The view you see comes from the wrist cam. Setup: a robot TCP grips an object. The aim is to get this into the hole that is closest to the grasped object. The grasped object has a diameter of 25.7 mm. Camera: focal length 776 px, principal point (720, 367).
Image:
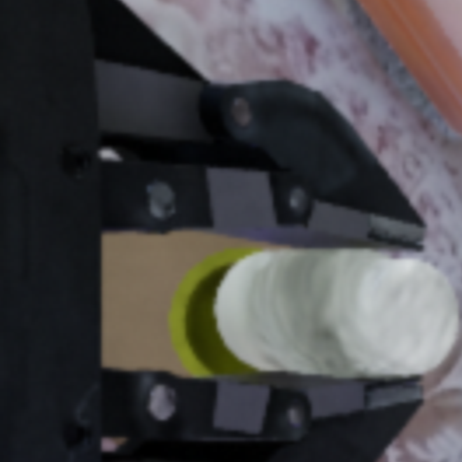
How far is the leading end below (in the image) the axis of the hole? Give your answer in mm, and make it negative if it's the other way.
-3.0

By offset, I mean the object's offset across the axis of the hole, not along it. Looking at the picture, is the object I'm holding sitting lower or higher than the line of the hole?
higher

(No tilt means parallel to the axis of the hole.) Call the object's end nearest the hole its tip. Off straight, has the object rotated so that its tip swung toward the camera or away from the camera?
Toward the camera

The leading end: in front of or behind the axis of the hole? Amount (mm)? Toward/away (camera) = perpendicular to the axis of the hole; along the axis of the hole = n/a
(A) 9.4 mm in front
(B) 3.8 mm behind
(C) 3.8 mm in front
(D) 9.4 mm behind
A

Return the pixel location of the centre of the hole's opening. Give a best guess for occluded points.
(251, 322)

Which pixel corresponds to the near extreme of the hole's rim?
(183, 318)

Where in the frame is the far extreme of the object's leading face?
(329, 315)

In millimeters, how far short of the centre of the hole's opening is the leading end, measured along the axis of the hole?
25.1 mm

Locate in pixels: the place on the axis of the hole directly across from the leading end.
(315, 327)

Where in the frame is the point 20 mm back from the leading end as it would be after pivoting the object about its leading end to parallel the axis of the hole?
(331, 315)

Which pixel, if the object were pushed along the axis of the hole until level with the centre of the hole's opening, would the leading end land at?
(210, 306)
